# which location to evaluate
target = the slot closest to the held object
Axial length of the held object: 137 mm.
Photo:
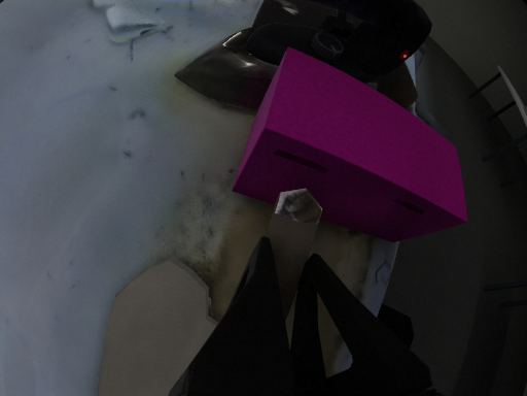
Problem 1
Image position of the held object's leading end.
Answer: (305,188)
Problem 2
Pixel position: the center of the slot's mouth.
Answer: (302,161)
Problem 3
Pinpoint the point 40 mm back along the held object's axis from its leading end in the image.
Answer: (281,264)
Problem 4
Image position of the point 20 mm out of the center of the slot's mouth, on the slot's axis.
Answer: (296,200)
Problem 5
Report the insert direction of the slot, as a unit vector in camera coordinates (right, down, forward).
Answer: [0.22, -0.90, 0.37]
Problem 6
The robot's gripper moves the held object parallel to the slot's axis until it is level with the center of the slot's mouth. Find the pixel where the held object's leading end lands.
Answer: (307,178)
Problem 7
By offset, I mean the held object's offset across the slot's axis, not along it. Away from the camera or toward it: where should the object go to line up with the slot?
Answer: Toward it
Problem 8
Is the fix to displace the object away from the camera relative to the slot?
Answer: No
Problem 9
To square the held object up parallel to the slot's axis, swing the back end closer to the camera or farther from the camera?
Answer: Closer
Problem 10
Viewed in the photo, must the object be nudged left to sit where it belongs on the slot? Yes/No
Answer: Yes
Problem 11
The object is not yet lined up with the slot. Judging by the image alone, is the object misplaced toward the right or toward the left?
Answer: Toward the right
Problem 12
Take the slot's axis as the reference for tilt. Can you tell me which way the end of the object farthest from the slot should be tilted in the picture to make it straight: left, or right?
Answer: Right
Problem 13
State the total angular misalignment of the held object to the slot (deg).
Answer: 13°
